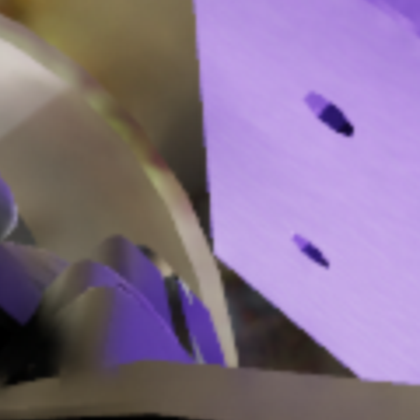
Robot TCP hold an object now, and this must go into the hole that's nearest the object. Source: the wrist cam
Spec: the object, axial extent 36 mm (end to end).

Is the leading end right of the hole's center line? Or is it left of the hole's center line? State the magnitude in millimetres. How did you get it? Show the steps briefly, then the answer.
Leading end at [154, 260], hole at [328, 113]
Gap along the axis ≈ 26.5 mm
Pushed straight in, it lands at [301, 96]
Its miss has a component of 31.5 px left
Scale that way ≈ 8.58 px/mm
Offset = 31.5 / 8.58 = 3.7 mm
So: Left, 3.7 mm
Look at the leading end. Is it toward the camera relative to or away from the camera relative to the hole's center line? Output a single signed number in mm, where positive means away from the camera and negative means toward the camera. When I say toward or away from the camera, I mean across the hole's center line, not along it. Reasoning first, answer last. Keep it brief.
Leading end at [154, 260], hole at [328, 113]
Gap along the axis ≈ 26.5 mm
Pushed straight in, it lands at [301, 96]
Its miss has a component of 4.9 px away from the camera
Scale that way ≈ 2.71 px/mm
Offset = 4.9 / 2.71 = 1.8 mm
So: +1.8
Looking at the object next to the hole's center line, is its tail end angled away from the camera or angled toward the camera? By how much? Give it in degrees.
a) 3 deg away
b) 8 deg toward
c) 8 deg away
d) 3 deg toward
b
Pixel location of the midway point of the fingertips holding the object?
[93, 340]
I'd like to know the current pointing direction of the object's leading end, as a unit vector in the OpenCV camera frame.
[0.63, -0.64, 0.43]
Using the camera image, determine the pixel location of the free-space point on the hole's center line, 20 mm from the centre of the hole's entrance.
[217, 238]
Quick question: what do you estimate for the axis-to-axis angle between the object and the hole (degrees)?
8 deg
